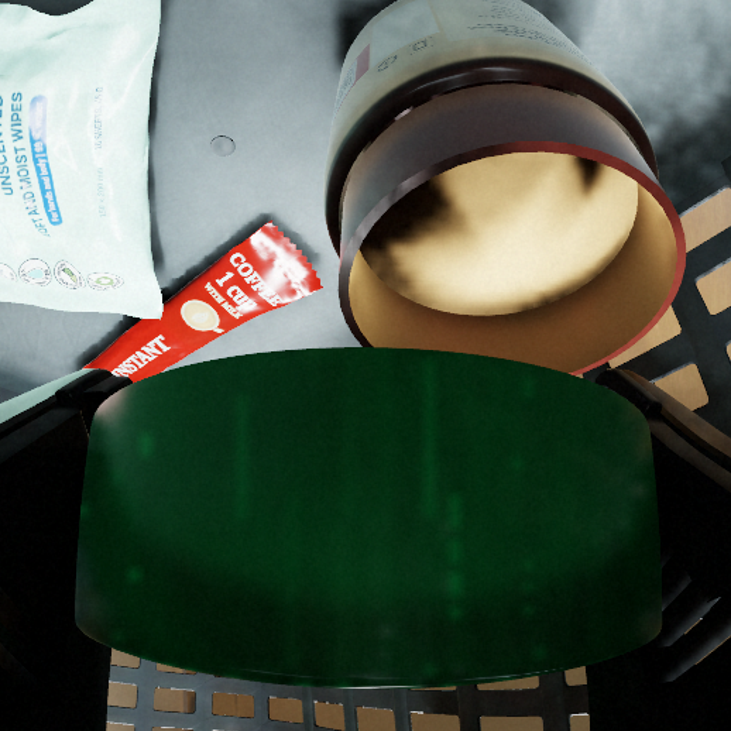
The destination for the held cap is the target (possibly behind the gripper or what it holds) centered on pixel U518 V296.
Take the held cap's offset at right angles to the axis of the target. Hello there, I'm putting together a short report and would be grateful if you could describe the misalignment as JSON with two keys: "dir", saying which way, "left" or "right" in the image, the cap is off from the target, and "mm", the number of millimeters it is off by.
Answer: {"dir": "left", "mm": 24}
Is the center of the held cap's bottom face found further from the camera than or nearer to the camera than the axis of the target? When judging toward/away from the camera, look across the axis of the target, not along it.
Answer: nearer
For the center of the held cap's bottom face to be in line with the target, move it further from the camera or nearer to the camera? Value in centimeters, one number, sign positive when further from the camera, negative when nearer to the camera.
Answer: +0.6
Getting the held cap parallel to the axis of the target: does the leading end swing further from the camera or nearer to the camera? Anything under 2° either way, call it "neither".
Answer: further
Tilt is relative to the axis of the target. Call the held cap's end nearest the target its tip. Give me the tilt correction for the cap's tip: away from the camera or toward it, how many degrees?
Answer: Away from the camera, 9.1°
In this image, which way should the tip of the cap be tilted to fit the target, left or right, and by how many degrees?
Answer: Left, 2.6 degrees
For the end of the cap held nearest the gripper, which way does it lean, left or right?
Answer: left
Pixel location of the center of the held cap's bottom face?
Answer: [370, 470]
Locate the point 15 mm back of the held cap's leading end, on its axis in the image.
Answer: [368, 590]
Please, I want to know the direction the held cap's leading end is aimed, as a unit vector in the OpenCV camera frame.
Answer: [0.01, -0.95, 0.32]
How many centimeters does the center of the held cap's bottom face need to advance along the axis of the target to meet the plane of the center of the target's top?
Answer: 3.1 cm
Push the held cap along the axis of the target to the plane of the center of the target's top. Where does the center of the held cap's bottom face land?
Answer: [370, 289]
